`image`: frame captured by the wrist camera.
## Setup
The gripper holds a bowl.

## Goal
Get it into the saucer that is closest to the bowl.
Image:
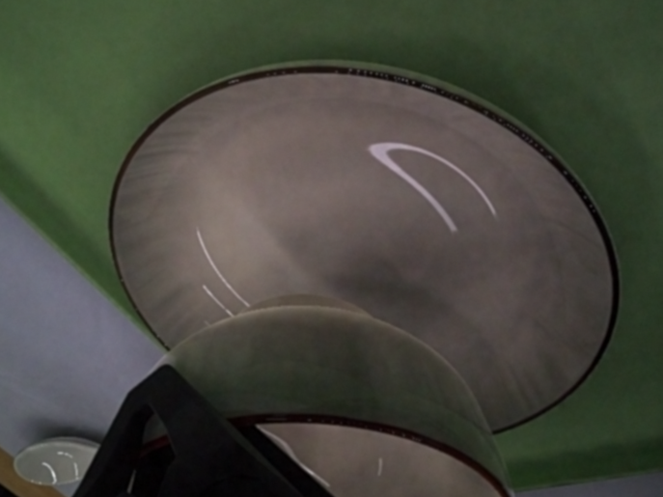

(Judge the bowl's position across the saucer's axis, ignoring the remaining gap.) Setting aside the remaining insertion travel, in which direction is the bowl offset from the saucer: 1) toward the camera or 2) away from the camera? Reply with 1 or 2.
2

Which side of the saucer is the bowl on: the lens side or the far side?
the far side

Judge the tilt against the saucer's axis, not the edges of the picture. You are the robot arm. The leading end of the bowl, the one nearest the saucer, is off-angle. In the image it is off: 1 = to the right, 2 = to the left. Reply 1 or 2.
2

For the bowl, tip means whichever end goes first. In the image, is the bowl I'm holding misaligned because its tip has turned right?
No

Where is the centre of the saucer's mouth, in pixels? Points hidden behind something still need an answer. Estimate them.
(343, 298)

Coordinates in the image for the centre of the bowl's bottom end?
(306, 348)

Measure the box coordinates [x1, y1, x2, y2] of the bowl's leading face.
[224, 290, 389, 397]

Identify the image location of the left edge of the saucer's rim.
(112, 230)

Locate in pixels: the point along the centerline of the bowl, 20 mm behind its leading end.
(303, 396)

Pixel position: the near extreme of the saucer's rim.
(407, 85)

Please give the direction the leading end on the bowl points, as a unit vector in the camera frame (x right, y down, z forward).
[0.06, -0.65, 0.76]

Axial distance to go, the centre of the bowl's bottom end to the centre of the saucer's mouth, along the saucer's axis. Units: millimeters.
16.0 mm

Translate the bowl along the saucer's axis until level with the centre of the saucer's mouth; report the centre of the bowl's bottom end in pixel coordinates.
(316, 315)

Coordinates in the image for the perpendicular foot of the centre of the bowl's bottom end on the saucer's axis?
(334, 331)

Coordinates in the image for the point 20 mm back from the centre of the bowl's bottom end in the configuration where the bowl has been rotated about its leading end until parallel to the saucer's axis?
(292, 394)
